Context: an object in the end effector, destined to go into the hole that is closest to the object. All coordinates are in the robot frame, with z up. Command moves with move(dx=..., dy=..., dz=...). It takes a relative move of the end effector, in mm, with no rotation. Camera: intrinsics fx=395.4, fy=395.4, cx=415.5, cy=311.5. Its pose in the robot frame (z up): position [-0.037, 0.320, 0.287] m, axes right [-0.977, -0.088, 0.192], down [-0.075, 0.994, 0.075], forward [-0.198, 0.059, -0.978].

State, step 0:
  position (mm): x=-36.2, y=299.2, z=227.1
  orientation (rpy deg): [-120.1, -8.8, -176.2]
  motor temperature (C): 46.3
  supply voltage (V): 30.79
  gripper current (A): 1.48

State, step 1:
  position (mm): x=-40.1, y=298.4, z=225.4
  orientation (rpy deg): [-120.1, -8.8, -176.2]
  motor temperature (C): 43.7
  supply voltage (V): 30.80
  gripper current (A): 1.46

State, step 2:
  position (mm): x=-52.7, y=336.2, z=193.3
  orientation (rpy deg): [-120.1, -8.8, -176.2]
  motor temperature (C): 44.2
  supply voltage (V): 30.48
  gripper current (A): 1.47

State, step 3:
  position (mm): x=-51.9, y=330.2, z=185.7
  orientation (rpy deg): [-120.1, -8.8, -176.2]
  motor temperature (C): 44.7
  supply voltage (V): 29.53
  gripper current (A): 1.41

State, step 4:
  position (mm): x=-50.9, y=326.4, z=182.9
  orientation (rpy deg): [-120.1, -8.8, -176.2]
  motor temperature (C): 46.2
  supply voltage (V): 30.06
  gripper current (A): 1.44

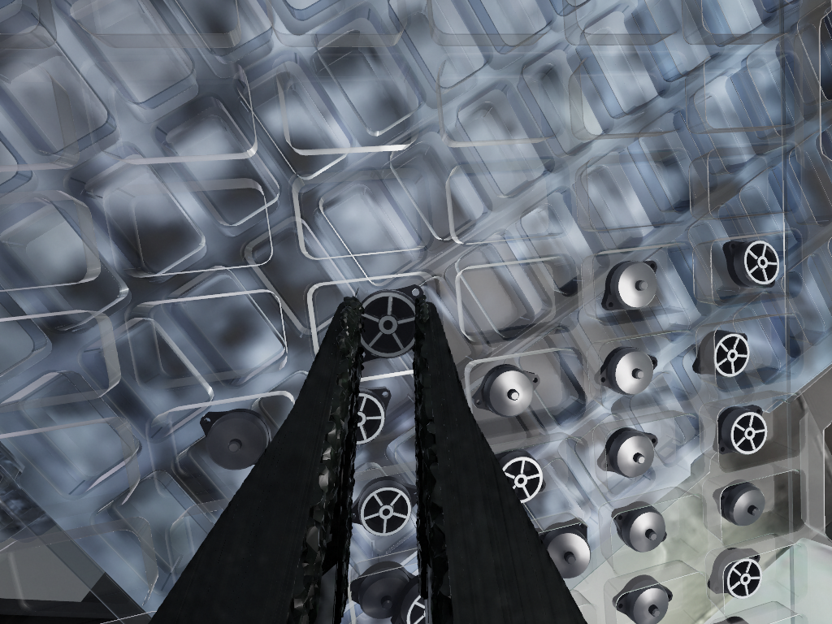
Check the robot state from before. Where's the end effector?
x=-50.9, y=326.4, z=182.9
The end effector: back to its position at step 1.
move(dx=10.8, dy=-28.0, dz=42.5)
